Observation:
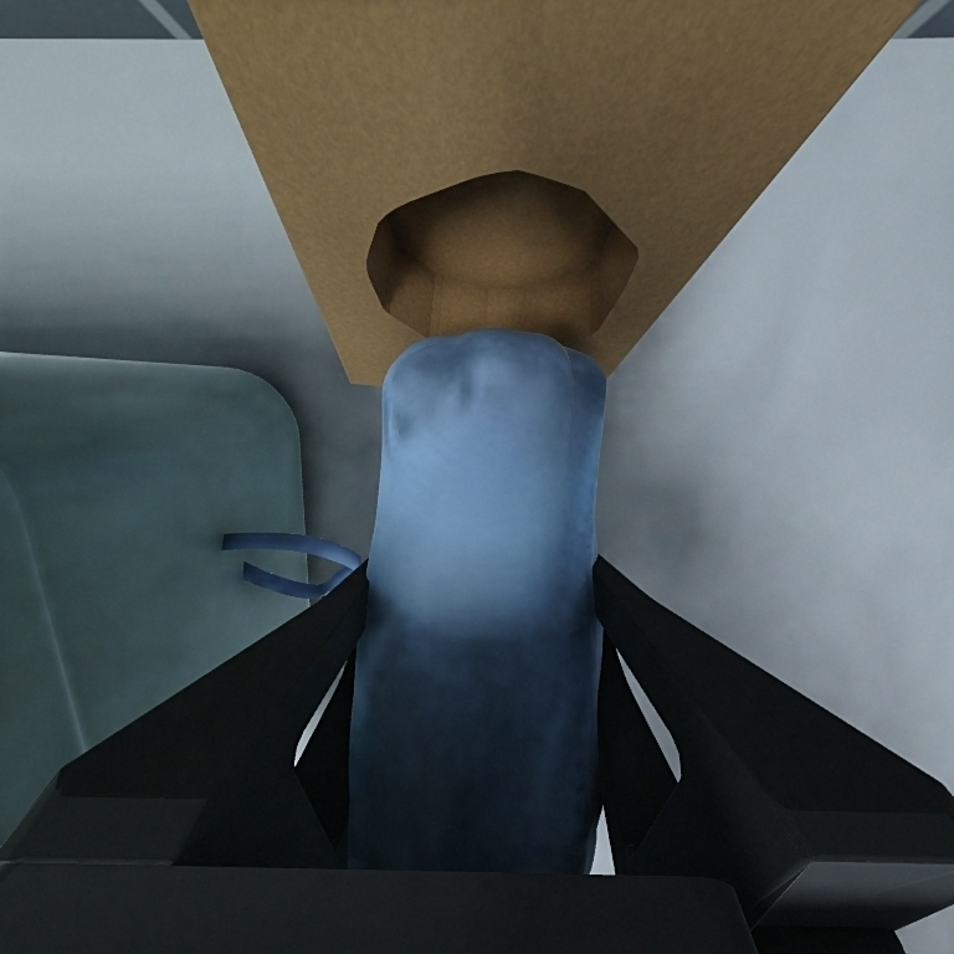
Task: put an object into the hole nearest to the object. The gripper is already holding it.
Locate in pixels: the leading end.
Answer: (494, 355)
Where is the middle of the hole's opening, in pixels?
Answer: (498, 288)
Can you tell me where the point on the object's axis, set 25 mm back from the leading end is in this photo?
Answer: (490, 450)
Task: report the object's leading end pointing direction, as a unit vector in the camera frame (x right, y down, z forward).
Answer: [0.04, -1.00, 0.08]
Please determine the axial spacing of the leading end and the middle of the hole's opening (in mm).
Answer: 6.1
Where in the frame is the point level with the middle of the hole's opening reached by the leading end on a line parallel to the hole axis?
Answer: (495, 334)
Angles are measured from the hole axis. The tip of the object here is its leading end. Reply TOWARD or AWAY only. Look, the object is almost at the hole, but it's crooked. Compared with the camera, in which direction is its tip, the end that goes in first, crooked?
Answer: TOWARD
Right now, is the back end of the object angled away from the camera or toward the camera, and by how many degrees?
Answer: Away from the camera, 10 degrees
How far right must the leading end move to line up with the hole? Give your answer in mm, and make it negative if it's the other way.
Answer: 0.1
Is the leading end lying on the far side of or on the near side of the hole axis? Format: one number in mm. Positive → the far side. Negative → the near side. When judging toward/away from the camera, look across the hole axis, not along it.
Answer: 17.2
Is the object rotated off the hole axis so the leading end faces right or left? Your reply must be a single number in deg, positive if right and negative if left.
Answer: -1
